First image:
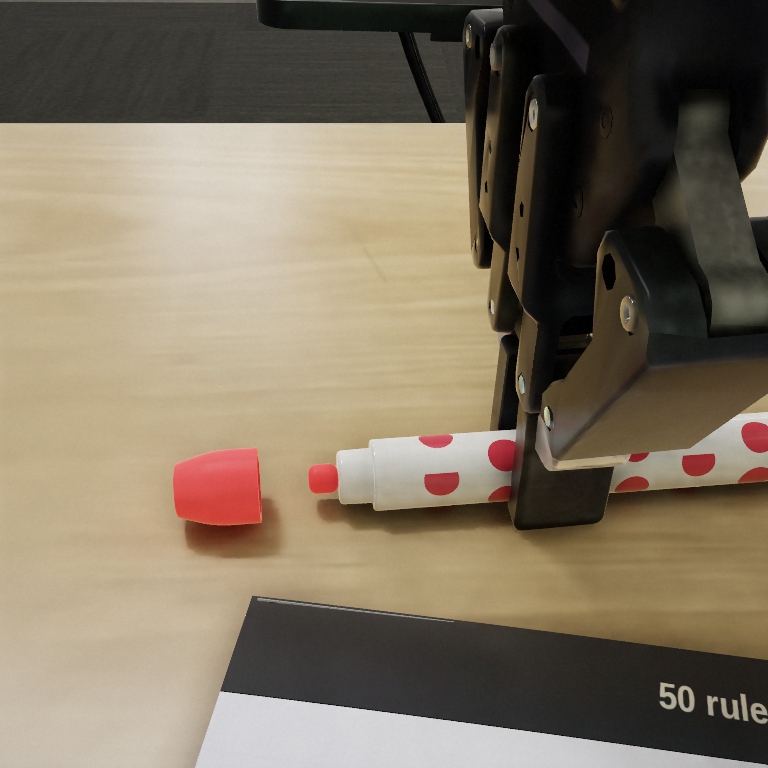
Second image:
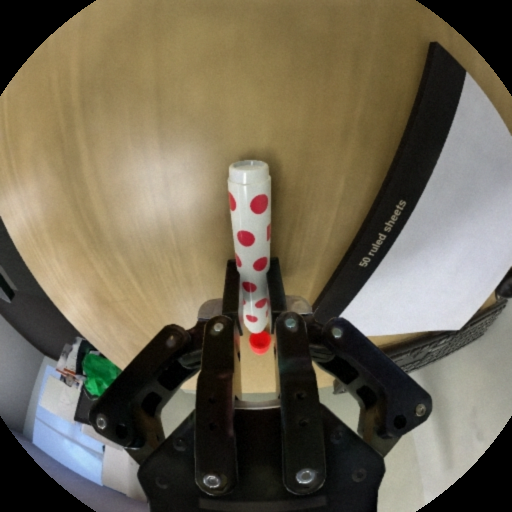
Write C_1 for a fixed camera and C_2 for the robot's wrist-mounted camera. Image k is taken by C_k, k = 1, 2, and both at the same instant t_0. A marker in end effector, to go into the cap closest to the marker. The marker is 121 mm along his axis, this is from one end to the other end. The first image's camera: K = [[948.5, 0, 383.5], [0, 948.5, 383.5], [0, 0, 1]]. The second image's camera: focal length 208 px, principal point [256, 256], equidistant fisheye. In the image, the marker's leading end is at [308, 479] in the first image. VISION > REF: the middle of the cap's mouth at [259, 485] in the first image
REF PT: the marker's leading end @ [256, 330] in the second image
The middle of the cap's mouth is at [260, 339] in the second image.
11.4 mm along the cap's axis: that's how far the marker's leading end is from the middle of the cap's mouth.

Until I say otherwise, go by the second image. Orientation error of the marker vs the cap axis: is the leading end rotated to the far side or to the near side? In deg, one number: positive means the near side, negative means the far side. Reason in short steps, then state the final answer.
If it were straight, the marker would be seen about 29° from end-on
It's seen about 29° from end-on
Its back end leans 29 - 29 = 0°
So: 0
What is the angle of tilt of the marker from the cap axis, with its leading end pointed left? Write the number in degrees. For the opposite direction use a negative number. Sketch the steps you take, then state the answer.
Leading end at [256, 330]
50 mm back along its center line: [254, 289]
If it were straight, that would be at [254, 288]
The difference has a component of 0.3 px right
At about 1.72 px/mm, that's 0.3 / 1.72 = 0.2 mm
Its back end leans asin(0.2 / 50) = 0° that way
So: 0
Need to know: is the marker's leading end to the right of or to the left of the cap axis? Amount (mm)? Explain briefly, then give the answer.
Leading end at [256, 330], cap at [260, 339]
Gap along the axis ≈ 11.4 mm
Pushed straight in, it lands at [256, 337]
Its miss has a component of 3.0 px left
Scale that way ≈ 1.24 px/mm
Offset = 3.0 / 1.24 = 2.4 mm
So: Left, 2.4 mm
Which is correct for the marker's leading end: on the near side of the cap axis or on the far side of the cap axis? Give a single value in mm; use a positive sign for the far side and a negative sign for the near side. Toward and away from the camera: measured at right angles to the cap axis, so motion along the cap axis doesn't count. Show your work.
The second image: leading end at [256, 330], cap at [260, 339]
The first image: leading end at [308, 479], cap at [259, 485]
Let g be the gap along the axis, d the offset away from the second image's camera, and s the offset to the right in the second image
s ≈ -2.5 mm
In the second image it looks 6.7 mm out along the axis: 0.45 g + 0.89 d + 0.01 s = 6.7
In the first image it looks 11.5 mm out along the axis: 1.0 g + 0.03 d - 0.03 s = 11.5
Solving: g = 11.4 mm, d = 1.8 mm
So: +1.8
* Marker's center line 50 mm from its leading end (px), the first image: [516, 464]
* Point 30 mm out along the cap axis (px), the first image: [388, 476]
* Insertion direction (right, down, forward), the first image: [-0.99, 0.06, -0.10]
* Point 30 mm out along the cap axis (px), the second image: [259, 319]
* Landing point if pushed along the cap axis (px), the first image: [259, 483]
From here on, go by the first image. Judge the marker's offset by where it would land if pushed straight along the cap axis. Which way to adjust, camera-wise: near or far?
Near.
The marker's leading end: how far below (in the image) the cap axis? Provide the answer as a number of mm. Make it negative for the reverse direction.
-0.4
